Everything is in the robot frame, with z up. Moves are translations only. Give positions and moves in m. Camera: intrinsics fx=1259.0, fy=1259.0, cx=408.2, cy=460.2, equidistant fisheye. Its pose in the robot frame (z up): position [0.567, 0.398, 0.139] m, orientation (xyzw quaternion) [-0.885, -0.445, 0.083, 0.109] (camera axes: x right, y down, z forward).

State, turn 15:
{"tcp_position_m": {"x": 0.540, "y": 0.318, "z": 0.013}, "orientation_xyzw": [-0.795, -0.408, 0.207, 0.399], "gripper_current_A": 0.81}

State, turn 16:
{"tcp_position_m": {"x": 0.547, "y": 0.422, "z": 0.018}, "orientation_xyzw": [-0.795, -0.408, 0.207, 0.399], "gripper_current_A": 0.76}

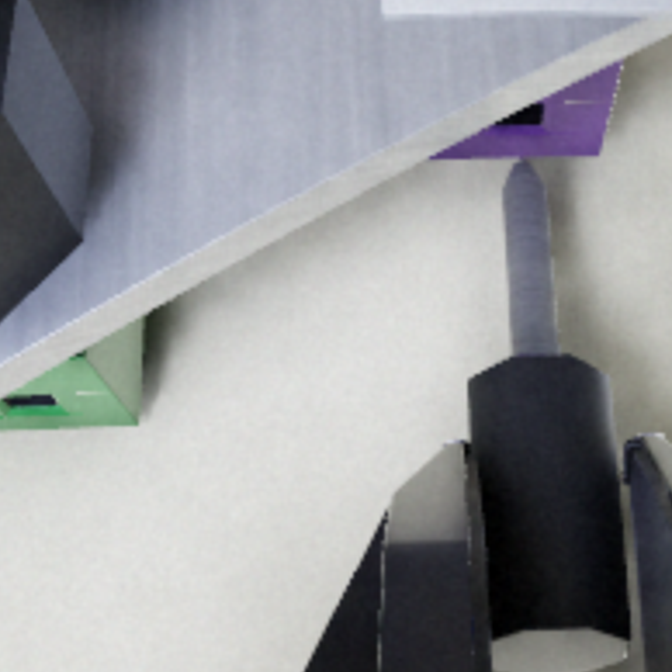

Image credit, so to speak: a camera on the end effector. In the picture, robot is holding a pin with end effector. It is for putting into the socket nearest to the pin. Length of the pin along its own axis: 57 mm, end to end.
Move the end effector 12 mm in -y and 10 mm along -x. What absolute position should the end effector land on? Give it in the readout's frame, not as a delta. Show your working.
Now at {"x": 0.547, "y": 0.422, "z": 0.018}
Move by {"x": -0.010, "y": -0.012, "z": 0.000}
x: 0.547 - 0.010 = 0.537
y: 0.422 - 0.012 = 0.410
z: 0.018 + 0.000 = 0.018
Answer: {"x": 0.537, "y": 0.410, "z": 0.018}
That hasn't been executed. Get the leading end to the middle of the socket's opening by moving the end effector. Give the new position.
{"x": 0.540, "y": 0.427, "z": 0.014}
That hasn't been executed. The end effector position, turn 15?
{"x": 0.540, "y": 0.318, "z": 0.013}
